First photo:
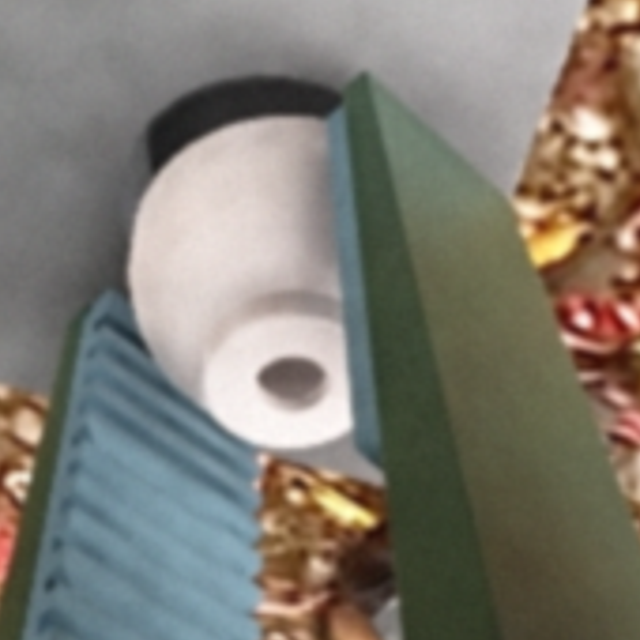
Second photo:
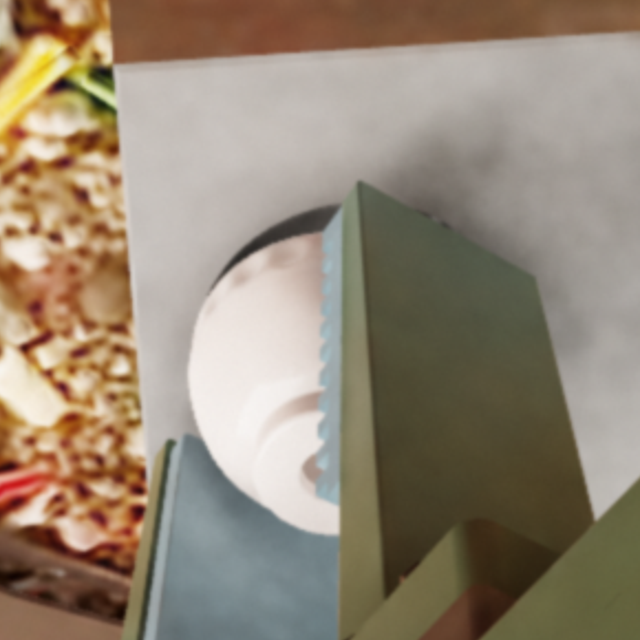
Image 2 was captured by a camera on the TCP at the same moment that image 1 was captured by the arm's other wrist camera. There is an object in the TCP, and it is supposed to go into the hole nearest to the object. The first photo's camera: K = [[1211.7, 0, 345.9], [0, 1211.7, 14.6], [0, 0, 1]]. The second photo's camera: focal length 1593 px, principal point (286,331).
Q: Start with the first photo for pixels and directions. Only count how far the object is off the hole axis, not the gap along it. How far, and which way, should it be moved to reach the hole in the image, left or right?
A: 2.1 mm left

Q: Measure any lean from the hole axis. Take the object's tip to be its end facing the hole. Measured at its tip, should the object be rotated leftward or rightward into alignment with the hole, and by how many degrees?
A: Rightward, 9.3°

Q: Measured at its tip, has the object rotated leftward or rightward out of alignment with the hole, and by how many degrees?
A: Leftward, 9.3°

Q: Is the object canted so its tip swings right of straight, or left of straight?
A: Left
